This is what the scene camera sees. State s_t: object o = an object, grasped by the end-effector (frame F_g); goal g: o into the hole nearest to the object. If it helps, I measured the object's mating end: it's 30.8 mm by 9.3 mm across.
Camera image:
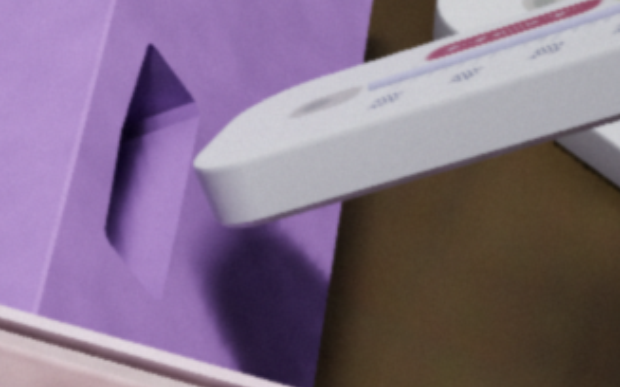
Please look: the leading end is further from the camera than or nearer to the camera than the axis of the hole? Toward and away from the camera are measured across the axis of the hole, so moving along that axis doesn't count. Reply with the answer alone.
Further

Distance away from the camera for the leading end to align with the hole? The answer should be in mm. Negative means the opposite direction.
-1.5

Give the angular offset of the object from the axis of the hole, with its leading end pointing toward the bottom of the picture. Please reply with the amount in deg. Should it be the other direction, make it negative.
-1.4

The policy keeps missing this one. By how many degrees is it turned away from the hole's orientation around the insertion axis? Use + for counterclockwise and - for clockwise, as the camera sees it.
-24.3°

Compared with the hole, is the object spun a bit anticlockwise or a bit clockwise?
clockwise

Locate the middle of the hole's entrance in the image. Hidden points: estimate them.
[152, 166]

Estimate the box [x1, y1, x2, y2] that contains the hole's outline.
[104, 47, 200, 297]

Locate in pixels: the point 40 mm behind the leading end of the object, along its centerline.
[524, 77]

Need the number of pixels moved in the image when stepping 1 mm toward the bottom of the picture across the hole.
8.1

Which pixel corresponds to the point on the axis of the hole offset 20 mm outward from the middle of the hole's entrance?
[293, 118]

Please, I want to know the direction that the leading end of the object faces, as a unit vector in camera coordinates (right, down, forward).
[-0.82, 0.27, 0.51]

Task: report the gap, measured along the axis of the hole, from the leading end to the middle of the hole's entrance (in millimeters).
8.2 mm

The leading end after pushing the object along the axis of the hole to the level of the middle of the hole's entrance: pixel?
[165, 189]

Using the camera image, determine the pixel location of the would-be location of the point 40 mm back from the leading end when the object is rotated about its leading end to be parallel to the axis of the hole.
[520, 70]
